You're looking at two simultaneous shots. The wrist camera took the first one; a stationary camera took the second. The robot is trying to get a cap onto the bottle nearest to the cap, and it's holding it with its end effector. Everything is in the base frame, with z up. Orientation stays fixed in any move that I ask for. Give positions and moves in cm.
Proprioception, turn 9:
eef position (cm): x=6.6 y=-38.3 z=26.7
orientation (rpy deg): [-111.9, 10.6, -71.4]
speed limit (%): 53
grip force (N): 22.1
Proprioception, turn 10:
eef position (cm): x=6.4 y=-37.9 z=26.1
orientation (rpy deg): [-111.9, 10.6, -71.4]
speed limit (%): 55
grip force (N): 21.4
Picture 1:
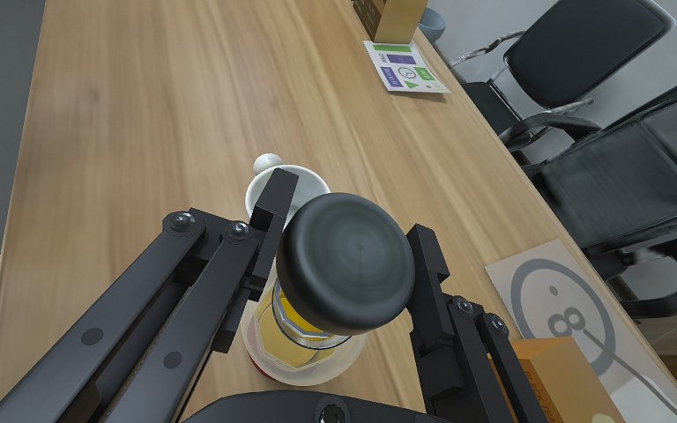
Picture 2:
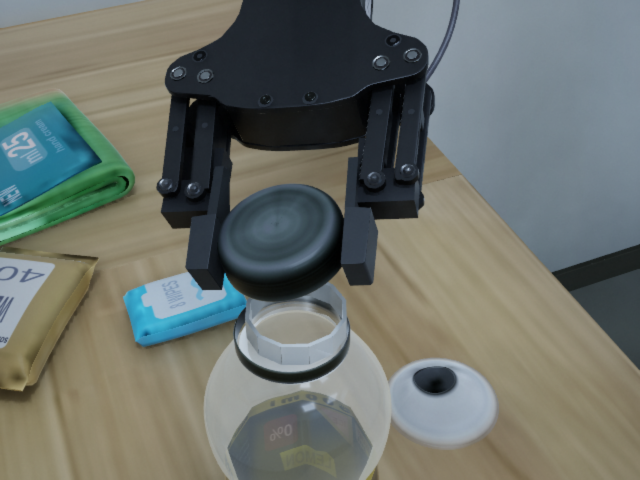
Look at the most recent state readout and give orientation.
[-111.9, 10.6, -71.4]

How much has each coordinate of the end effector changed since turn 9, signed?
x=-0.2 y=0.4 z=-0.6
